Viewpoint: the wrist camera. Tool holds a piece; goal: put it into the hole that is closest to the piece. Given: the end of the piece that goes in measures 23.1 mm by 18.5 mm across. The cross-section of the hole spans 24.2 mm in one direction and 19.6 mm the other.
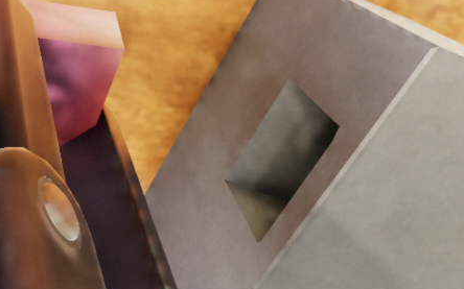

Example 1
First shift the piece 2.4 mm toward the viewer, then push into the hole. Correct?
Not yet. That move goes the wrong way. Tilt the piece's back end 4.4° toward the top of the picture and 3.6° toward the viewer, pivoting on its leading end. Shift the piece 2.4 mm away from the viewer. Then push it straight in.
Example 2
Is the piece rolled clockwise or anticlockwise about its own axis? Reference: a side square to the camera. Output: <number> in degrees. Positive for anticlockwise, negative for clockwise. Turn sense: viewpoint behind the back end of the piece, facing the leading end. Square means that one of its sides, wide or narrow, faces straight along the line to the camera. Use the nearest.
-23.7
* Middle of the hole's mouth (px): x=274, y=157
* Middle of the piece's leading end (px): x=95, y=92
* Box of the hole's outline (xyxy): [224, 78, 341, 244]
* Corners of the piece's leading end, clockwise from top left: x=115, y=12, x=124, y=49, x=75, y=179, x=74, y=125
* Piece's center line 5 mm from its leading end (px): x=66, y=84
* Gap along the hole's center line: 35.1 mm
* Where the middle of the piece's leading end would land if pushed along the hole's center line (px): x=281, y=161
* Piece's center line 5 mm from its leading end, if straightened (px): x=67, y=82
